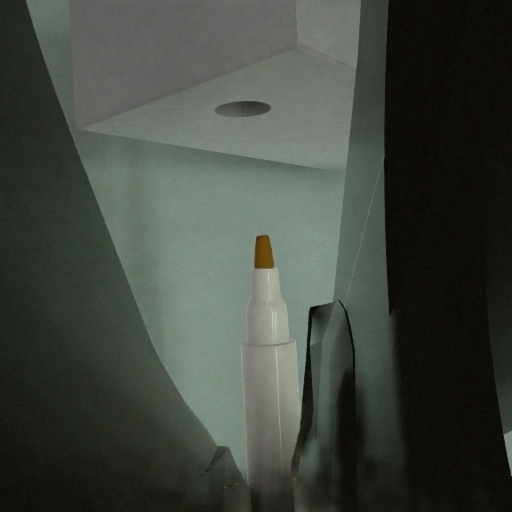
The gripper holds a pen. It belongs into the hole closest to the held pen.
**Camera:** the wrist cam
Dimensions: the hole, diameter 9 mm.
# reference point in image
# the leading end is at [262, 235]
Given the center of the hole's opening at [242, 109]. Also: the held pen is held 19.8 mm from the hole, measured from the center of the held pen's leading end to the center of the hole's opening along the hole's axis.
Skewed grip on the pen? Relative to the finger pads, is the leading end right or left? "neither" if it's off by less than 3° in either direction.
neither

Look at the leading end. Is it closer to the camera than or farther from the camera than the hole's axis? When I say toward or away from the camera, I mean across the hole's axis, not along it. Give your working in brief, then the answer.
Leading end at [262, 235], hole at [242, 109]
Gap along the axis ≈ 19.8 mm
Pushed straight in, it lands at [255, 113]
Its miss has a component of 4.5 px farther from the camera
Scale that way ≈ 1.72 px/mm
Offset = 4.5 / 1.72 = 2.6 mm
So: farther

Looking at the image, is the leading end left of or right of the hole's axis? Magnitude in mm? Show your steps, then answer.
Leading end at [262, 235], hole at [242, 109]
Gap along the axis ≈ 19.8 mm
Pushed straight in, it lands at [255, 113]
Its miss has a component of 12.7 px right
Scale that way ≈ 6.26 px/mm
Offset = 12.7 / 6.26 = 2.0 mm
So: 2.0 mm right

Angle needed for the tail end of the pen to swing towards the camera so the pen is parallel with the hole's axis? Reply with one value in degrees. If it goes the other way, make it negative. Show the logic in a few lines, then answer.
If it were straight, the pen would be seen about 87° from end-on
It's seen about 89° from end-on
Its tail end leans 89 - 87 = 2° farther from the camera, so its leading end points closer to the camera
So: 2

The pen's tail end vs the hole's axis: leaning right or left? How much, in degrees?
0°
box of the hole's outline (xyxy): [214, 101, 271, 117]
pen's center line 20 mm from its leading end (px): [268, 358]
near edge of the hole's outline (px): [242, 101]
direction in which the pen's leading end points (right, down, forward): [-0.05, -1.00, -0.01]
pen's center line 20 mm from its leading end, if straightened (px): [269, 358]
